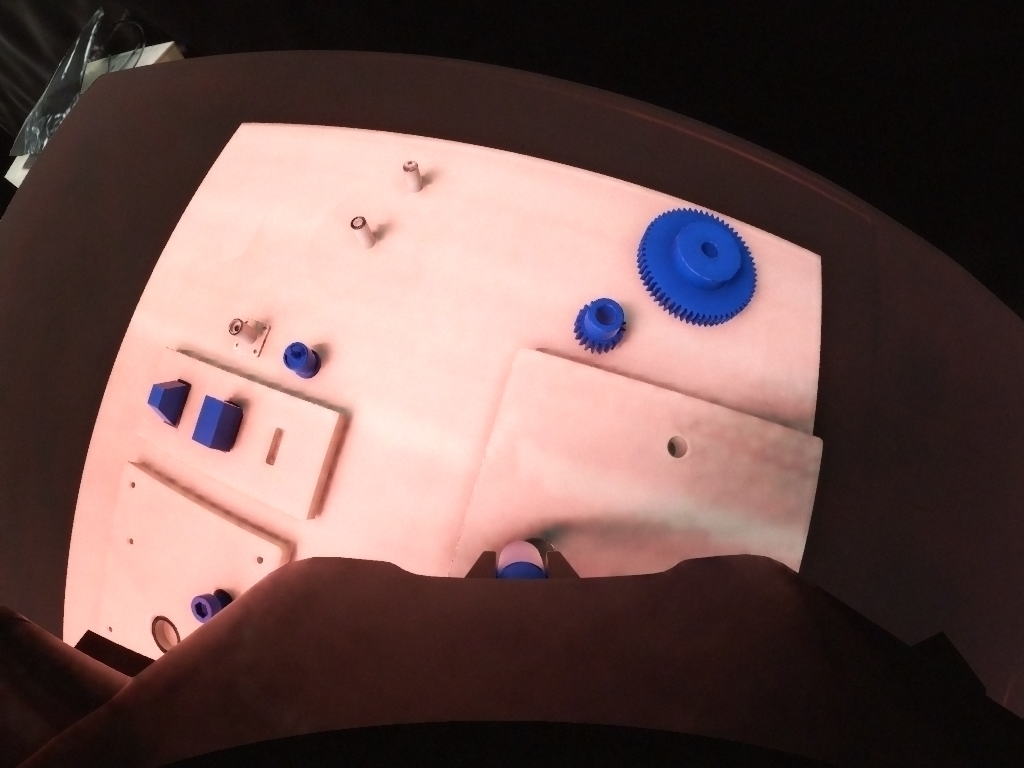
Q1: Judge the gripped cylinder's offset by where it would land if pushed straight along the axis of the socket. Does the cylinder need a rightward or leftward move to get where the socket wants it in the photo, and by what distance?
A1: Rightward, 6 mm
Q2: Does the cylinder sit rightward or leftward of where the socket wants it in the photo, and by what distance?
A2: Leftward, 6 mm
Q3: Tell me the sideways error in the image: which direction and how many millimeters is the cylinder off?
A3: Left, 6 mm
